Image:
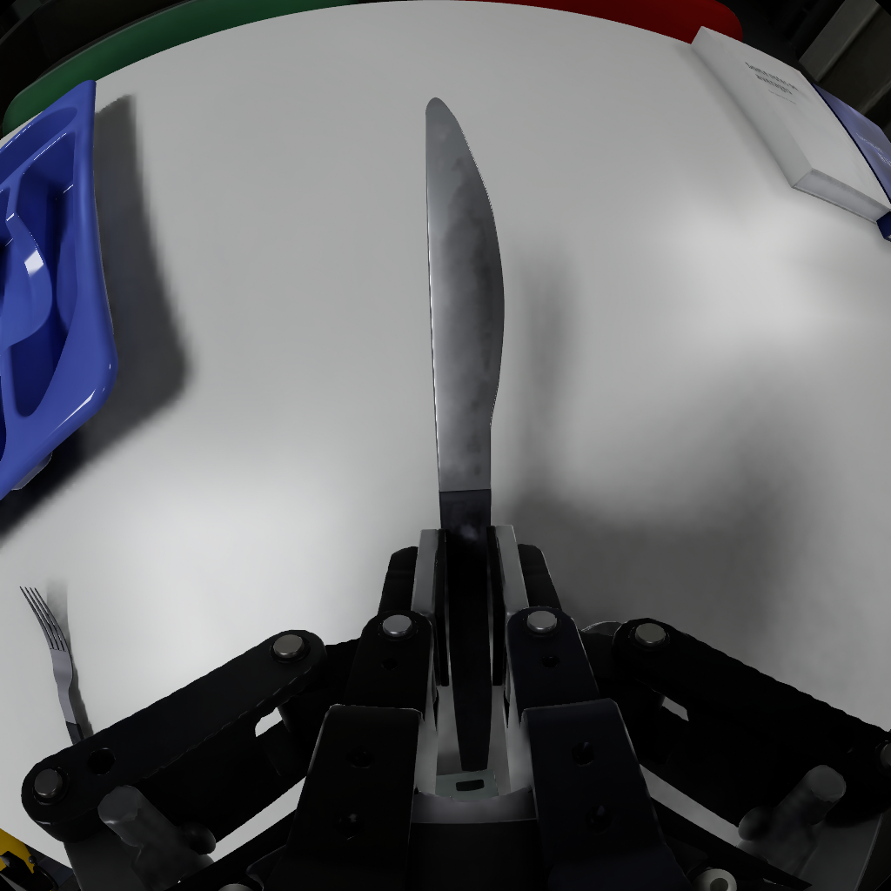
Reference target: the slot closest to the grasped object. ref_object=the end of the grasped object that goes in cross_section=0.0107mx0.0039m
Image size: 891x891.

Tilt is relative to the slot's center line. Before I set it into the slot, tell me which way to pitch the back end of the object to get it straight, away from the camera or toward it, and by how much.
Toward the camera by 9°

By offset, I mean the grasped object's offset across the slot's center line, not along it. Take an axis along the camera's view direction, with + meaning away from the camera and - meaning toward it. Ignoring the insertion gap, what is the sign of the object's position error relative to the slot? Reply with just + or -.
-

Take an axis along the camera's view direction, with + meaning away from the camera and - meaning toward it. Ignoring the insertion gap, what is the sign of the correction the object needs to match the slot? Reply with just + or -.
+

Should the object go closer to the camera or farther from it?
Farther

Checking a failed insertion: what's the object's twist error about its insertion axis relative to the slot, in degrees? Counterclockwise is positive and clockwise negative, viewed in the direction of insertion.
-5°

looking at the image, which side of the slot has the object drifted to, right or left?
right
